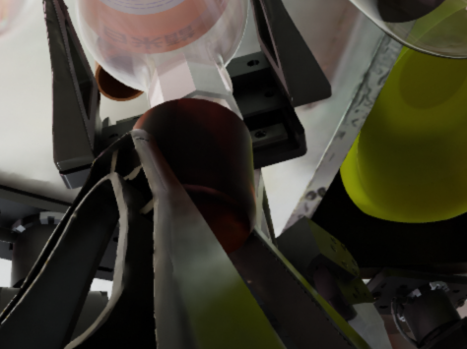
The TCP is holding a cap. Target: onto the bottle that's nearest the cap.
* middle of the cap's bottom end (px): (190, 146)
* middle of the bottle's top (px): (200, 126)
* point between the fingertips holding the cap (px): (173, 188)
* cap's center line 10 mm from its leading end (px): (189, 178)
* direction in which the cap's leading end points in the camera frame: [0.00, -0.61, 0.79]
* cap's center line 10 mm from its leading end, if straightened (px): (199, 175)
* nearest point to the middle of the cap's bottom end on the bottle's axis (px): (212, 162)
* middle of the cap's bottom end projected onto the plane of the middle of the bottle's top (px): (180, 110)

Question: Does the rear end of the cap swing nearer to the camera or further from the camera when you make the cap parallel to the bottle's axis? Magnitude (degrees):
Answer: 1 degree nearer

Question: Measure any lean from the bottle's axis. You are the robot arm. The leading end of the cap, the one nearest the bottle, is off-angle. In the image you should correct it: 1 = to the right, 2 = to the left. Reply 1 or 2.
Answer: 2

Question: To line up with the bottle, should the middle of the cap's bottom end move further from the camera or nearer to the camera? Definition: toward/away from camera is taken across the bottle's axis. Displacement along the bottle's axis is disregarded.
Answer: further

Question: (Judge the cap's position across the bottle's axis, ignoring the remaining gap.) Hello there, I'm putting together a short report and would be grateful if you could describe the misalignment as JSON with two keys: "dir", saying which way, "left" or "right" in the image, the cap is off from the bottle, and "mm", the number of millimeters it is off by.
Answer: {"dir": "left", "mm": 3.6}
